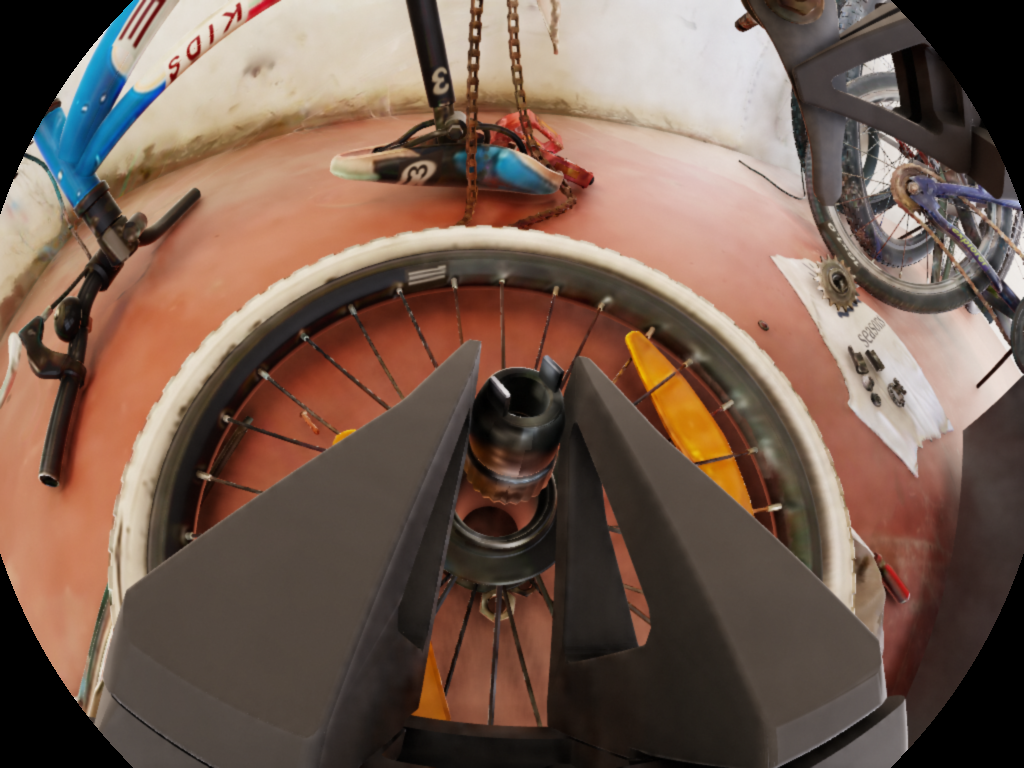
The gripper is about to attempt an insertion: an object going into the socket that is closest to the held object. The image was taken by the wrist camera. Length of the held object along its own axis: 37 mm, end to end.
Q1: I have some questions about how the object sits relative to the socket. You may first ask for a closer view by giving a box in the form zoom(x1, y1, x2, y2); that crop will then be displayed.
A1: zoom(360, 300, 660, 600)
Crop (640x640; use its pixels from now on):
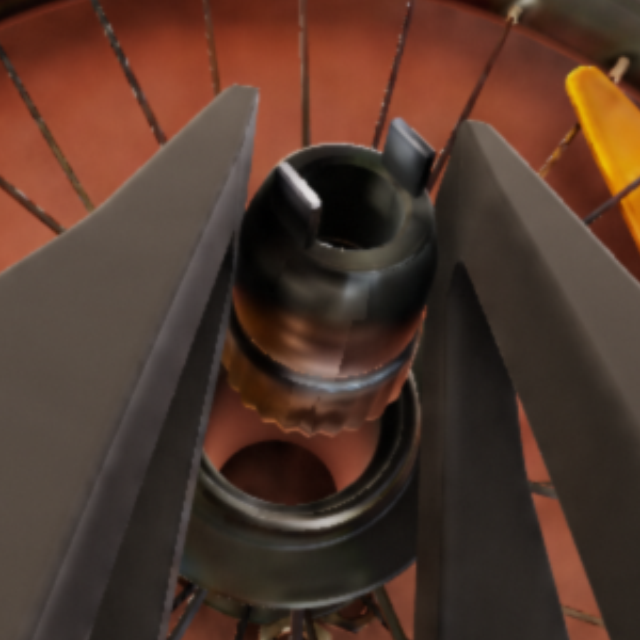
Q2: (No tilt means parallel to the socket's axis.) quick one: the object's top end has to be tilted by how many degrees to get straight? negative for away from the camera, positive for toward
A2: +8°
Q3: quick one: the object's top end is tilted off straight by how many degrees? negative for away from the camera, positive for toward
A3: -8°
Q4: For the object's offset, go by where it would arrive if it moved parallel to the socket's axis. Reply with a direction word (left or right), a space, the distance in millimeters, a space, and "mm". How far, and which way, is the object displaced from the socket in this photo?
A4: right 2 mm
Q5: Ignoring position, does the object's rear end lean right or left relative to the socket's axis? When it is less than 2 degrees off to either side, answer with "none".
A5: none
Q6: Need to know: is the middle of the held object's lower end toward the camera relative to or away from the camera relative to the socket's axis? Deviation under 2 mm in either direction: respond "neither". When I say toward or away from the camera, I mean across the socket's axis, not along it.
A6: neither
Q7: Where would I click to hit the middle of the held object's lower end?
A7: (312, 361)
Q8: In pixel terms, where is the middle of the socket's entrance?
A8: (291, 402)
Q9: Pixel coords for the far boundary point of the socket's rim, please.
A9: (311, 301)
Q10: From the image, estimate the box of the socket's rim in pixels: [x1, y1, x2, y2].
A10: [175, 299, 406, 514]
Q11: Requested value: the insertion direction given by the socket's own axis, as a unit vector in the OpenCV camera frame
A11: [-0.09, 0.58, 0.81]
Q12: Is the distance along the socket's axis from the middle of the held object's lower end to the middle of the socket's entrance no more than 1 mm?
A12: No
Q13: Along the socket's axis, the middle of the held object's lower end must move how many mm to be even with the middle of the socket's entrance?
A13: 17 mm
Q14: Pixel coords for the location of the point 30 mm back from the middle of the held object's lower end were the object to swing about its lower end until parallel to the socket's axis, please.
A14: (338, 240)
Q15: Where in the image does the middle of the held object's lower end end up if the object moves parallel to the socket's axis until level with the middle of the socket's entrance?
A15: (303, 404)
